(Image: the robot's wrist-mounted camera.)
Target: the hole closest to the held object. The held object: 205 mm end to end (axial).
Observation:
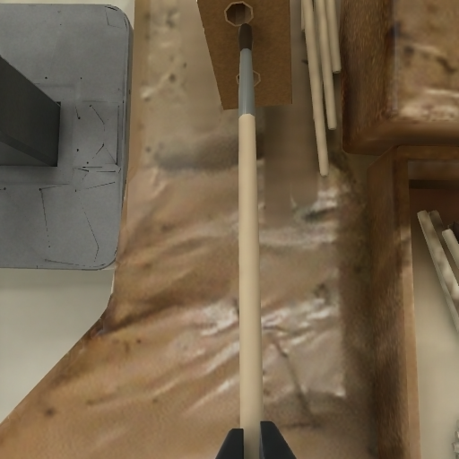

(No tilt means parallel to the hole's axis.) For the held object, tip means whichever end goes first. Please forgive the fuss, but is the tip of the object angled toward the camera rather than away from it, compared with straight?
No
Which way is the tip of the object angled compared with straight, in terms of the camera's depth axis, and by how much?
Away from the camera, 4°
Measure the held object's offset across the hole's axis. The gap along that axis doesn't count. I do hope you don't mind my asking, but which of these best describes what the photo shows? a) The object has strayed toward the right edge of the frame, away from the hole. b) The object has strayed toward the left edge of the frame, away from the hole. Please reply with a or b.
a
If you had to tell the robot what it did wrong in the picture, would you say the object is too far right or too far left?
I'd say it's too far right.
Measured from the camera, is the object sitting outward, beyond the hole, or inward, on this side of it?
Outward
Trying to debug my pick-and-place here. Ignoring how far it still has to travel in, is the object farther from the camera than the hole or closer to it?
Farther
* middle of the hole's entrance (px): [238, 14]
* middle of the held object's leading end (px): [245, 23]
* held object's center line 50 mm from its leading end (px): [247, 113]
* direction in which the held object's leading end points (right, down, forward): [0.00, -0.88, 0.48]
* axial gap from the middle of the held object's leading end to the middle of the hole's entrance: 1.2 mm
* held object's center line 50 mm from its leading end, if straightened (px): [246, 120]
